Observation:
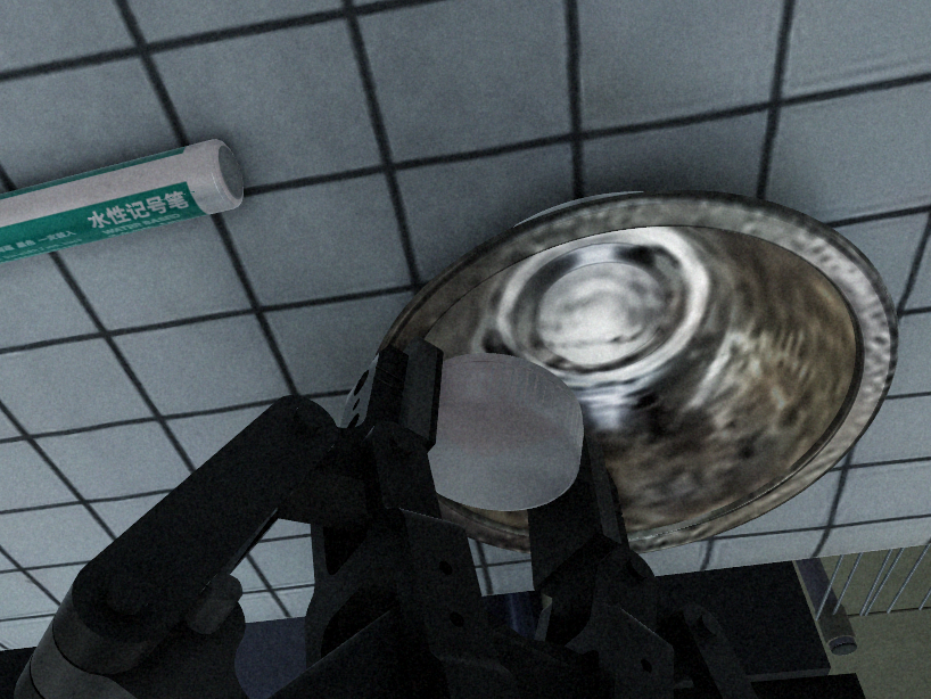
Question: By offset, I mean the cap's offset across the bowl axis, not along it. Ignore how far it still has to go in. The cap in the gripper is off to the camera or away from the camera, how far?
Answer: To the camera, 21.7 mm.
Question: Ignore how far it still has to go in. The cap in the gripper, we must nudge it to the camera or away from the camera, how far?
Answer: Away from the camera, 21.7 mm.
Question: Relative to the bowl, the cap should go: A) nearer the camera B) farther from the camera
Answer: B
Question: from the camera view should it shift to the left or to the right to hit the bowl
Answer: to the right
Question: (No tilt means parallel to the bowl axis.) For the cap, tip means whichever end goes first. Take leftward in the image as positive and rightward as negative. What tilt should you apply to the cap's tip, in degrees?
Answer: 12°
